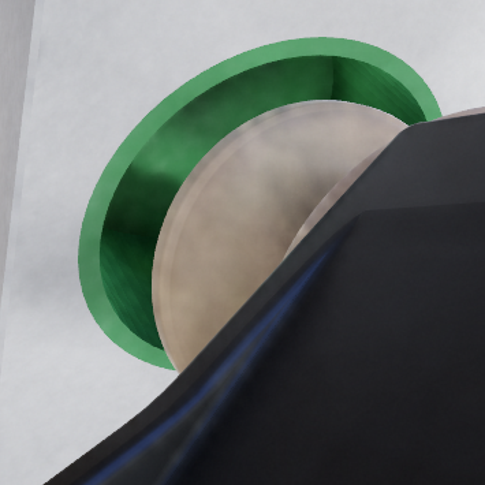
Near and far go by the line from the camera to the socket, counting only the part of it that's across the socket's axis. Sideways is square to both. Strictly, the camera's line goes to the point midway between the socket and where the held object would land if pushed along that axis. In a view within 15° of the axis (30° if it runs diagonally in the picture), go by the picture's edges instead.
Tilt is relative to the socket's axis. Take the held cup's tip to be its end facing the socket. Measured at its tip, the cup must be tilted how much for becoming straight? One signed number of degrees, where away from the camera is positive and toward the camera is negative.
-19°
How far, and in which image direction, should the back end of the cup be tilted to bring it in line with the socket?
12° to the left
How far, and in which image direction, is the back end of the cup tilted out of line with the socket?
12° to the right
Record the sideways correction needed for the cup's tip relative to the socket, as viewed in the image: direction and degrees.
Right, 12°
